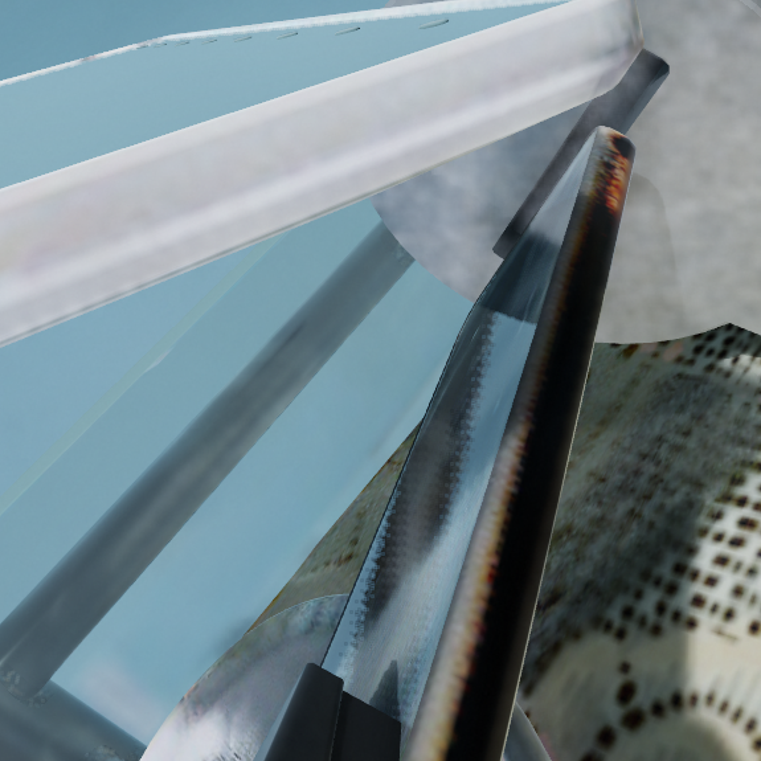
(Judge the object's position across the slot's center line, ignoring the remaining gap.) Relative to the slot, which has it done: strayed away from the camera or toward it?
away
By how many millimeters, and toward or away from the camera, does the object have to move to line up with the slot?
11.1 mm toward the camera.
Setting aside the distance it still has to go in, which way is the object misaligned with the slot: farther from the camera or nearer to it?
Farther
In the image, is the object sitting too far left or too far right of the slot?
Left
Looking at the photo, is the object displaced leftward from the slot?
Yes
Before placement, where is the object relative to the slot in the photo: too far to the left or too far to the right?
It's too far to the left.
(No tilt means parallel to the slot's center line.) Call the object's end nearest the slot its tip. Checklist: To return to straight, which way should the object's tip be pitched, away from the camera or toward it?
The tip should be pitched 4° toward the camera.
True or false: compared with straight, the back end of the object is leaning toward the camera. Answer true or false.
true
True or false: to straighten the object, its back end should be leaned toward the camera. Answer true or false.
false
